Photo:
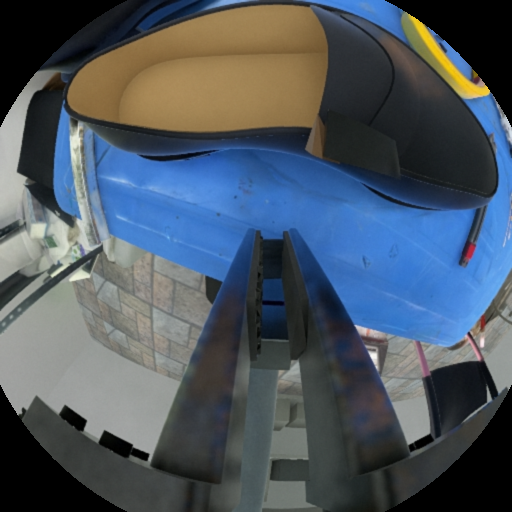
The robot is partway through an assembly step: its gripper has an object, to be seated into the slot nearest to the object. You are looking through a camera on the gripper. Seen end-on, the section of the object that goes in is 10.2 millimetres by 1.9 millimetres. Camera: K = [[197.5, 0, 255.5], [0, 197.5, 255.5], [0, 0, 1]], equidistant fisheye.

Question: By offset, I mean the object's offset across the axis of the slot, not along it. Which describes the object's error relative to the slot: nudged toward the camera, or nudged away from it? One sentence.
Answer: It's nudged away from the camera.
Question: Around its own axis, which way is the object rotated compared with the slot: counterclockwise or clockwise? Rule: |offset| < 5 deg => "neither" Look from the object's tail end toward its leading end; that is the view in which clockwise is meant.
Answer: Counterclockwise
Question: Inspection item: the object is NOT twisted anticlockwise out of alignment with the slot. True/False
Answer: False
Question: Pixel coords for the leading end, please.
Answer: (272, 279)
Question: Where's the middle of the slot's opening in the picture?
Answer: (272, 303)
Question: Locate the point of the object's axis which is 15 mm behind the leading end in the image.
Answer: (272, 250)
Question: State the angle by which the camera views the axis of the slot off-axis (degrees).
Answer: 50
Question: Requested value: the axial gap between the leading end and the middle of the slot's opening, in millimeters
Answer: 13.0
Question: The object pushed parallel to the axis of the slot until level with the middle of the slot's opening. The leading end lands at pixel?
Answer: (271, 300)
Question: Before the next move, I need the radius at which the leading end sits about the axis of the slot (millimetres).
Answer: 2.2
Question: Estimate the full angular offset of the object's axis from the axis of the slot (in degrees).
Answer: 1
